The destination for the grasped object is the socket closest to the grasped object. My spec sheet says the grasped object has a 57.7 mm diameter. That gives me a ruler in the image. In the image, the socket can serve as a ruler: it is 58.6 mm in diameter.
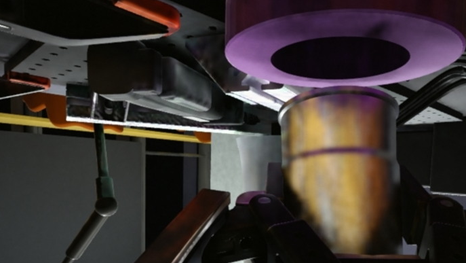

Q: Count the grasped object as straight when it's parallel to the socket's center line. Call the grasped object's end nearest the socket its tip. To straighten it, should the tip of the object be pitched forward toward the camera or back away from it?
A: The tip should be pitched forward toward the camera.
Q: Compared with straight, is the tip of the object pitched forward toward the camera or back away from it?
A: The tip is pitched back away from the camera.
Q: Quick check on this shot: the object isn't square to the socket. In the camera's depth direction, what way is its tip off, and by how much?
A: Away from the camera, 16.3°
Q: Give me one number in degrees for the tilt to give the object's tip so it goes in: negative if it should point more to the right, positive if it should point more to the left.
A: -3.5°
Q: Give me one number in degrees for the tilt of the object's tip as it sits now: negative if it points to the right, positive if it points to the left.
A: +3.5°
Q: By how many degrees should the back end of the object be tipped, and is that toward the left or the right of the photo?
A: 3.5°, toward the left.
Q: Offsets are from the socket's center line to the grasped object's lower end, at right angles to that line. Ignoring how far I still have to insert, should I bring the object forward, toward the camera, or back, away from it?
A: I should bring it forward.
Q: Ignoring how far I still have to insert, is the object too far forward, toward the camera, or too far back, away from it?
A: It's too far back.
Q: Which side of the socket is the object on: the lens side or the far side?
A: the far side
